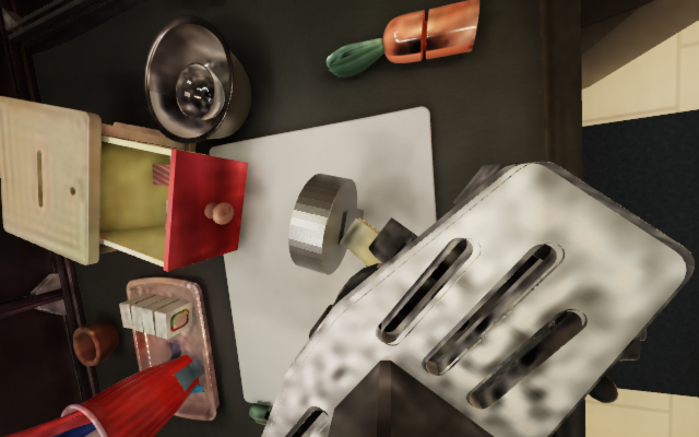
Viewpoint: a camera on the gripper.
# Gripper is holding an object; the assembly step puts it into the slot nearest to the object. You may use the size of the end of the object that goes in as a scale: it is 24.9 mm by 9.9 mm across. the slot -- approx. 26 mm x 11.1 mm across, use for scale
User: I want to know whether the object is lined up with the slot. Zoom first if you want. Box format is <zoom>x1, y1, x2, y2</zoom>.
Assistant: <zoom>310, 190, 420, 300</zoom>
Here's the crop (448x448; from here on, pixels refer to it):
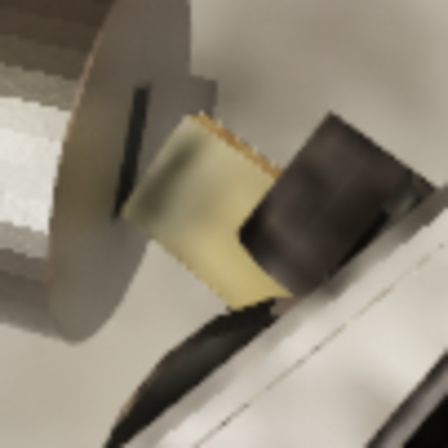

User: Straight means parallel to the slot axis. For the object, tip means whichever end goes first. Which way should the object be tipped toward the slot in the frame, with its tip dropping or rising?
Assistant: dropping

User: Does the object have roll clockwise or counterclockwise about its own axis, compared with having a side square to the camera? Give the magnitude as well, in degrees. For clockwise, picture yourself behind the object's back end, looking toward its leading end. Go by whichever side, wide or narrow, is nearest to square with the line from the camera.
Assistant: counterclockwise, 18 degrees

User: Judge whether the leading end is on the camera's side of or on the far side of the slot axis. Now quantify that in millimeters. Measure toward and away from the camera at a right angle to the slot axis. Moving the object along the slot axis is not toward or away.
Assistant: Can't tell exactly from this view: somewhere between 0 mm and 14 mm to the far side. I'd look again from closer, or from another side.

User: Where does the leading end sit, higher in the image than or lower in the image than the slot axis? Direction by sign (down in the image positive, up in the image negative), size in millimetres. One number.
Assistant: 1

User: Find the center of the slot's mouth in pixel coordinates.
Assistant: [132, 151]

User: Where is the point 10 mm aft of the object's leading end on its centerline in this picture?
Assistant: [199, 192]

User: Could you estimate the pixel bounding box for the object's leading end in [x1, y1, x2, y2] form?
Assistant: [118, 110, 203, 212]

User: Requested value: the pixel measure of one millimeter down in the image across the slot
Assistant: 5.1

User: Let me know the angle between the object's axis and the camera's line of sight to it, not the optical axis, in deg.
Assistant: 75 degrees

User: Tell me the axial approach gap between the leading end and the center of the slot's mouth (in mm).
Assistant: 5 mm

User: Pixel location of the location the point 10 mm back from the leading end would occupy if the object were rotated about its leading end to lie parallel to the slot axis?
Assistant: [209, 172]

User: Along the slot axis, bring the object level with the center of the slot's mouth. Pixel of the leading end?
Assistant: [137, 155]
